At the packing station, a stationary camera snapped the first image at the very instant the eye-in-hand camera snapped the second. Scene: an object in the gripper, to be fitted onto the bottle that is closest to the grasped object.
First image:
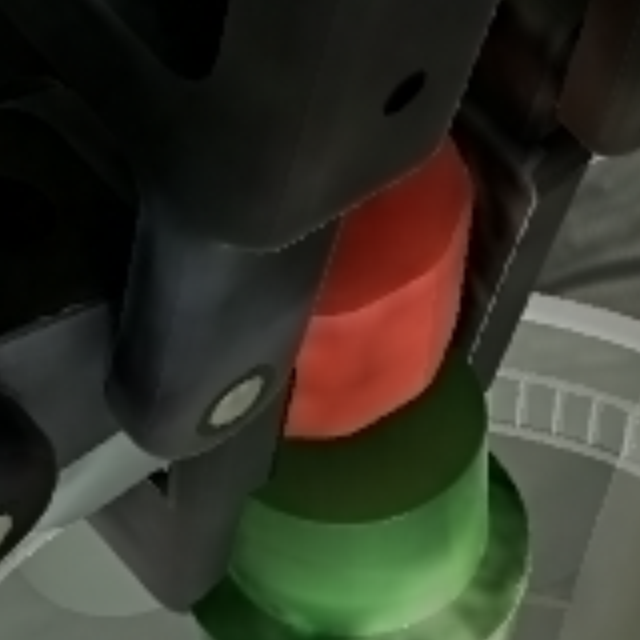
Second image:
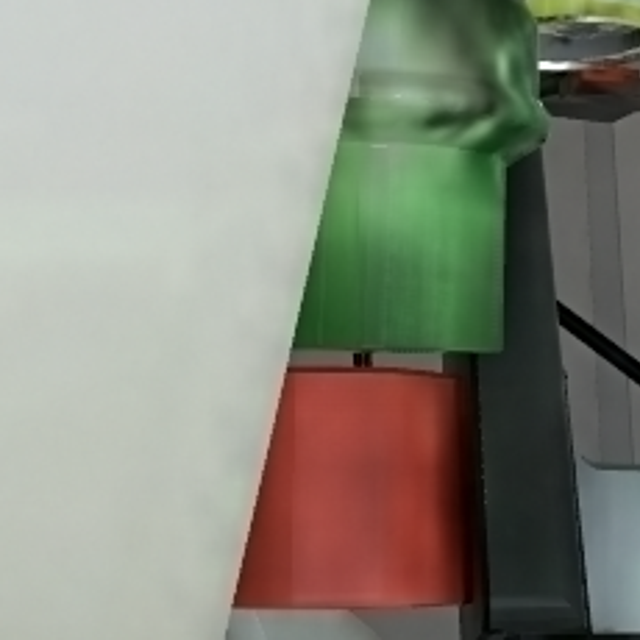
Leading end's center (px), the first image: [295, 309]
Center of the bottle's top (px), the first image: [345, 411]
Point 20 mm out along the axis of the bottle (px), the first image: [337, 211]
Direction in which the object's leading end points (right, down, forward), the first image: [0.01, 0.53, 0.85]
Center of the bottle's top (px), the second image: [361, 351]
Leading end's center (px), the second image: [324, 383]
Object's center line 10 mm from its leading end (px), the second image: [321, 532]
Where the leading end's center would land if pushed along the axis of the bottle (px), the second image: [325, 352]
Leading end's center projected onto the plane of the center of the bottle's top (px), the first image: [296, 329]
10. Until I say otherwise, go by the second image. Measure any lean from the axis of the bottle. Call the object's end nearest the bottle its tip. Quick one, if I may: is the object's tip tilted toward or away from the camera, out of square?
Away
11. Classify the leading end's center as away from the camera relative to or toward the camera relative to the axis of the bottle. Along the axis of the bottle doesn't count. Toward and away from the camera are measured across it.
Away
